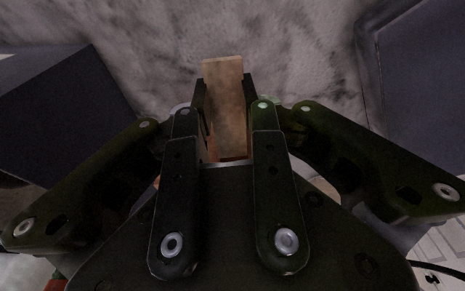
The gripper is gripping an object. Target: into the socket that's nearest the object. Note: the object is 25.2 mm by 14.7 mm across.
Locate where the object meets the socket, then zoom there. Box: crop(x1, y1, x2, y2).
crop(150, 10, 320, 180)
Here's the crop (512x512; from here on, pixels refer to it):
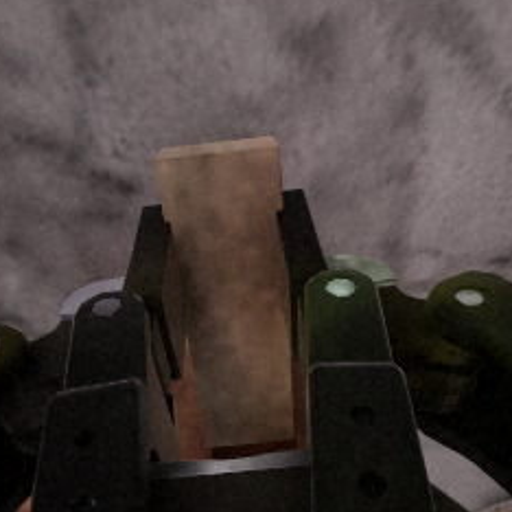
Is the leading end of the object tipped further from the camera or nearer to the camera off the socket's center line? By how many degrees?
13 degrees nearer
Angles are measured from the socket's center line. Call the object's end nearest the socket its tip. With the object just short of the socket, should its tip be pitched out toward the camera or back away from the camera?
Back away from the camera
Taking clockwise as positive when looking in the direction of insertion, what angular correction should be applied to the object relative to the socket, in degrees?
4°
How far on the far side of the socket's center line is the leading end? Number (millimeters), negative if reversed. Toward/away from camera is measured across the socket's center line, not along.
2
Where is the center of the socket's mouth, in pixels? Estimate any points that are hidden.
(252, 440)
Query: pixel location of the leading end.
(249, 428)
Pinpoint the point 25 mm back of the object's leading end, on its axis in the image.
(241, 356)
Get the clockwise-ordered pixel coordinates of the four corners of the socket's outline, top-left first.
(207, 420), (297, 415), (301, 463), (204, 467)
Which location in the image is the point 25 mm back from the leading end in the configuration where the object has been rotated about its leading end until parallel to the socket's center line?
(242, 369)
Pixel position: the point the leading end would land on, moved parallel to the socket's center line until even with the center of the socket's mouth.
(250, 436)
